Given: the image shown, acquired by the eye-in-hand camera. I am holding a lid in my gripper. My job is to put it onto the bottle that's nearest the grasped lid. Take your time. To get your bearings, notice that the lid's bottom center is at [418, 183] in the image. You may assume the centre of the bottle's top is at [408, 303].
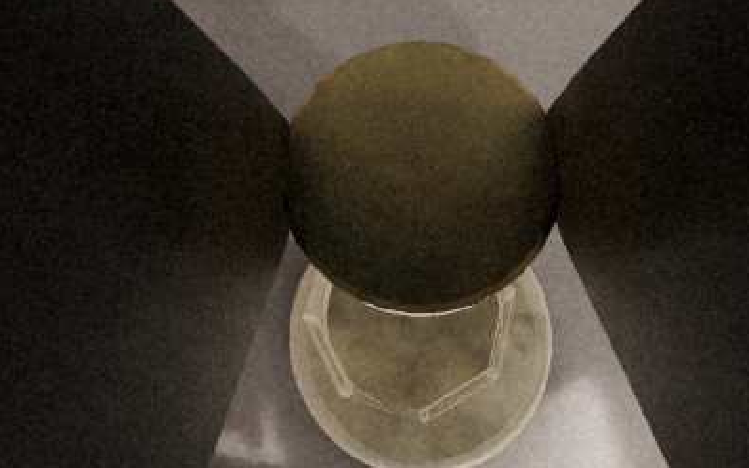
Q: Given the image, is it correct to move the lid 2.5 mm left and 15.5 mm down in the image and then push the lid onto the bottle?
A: Not yet. Tilt the lid's back end 3° left and 7° up in the image, pivoting on its bottom. Then make that move, and push it straight on.
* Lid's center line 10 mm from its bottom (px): [418, 165]
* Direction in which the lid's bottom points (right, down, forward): [0.08, 0.32, 0.94]
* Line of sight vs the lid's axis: 14°
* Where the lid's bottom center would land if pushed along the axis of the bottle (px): [420, 202]
